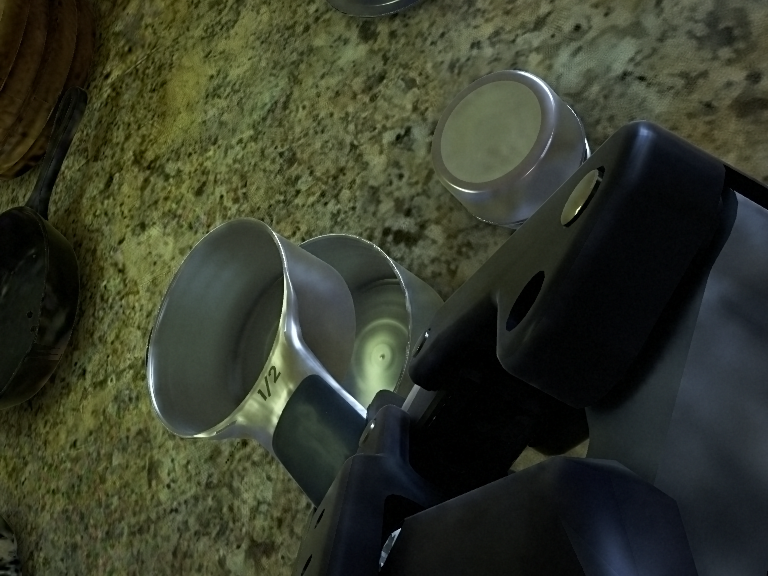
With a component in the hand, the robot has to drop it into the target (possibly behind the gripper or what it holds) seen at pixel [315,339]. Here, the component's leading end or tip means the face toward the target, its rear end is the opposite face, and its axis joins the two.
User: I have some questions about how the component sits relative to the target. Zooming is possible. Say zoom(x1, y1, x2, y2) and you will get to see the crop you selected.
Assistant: zoom(200, 170, 590, 560)
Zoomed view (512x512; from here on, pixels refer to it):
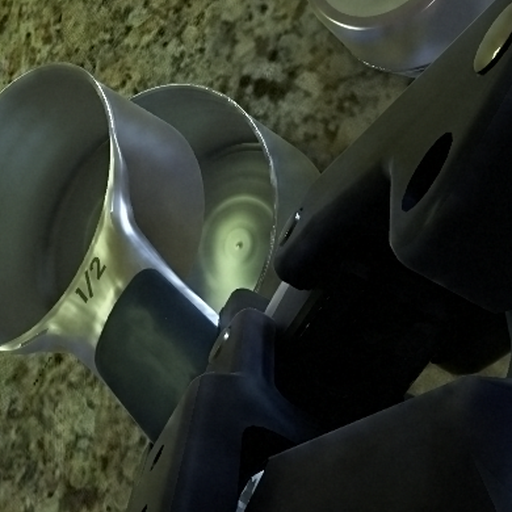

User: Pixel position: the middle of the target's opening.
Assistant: (152, 222)

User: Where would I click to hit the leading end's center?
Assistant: (119, 233)

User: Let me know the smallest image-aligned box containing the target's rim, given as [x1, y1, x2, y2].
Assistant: [53, 87, 271, 369]

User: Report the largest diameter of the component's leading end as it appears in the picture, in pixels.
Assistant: 240 px

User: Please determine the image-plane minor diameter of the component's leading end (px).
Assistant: 151 px

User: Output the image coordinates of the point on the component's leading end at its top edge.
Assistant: (154, 121)

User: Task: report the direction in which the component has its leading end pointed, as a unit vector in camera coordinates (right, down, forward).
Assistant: [0.64, 0.30, 0.70]

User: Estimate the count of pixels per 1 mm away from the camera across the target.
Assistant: 2.5

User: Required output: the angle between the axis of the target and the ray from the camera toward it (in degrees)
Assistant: 42°

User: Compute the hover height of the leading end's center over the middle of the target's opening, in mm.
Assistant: 16 mm

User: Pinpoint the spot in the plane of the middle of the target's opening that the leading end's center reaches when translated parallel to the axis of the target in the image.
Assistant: (158, 242)

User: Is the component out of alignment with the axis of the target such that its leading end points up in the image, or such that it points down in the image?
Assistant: down

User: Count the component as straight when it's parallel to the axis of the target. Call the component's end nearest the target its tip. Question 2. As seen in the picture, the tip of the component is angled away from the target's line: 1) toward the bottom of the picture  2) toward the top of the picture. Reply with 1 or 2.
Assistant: 1

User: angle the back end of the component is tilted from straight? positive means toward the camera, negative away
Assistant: -7°

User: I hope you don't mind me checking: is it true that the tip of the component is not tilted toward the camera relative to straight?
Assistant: No

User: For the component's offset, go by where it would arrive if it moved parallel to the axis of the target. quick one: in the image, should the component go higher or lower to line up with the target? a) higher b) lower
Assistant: a

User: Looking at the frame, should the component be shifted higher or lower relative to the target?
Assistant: Higher

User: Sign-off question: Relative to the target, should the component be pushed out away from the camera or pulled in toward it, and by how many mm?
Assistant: Out away from the camera, 4 mm
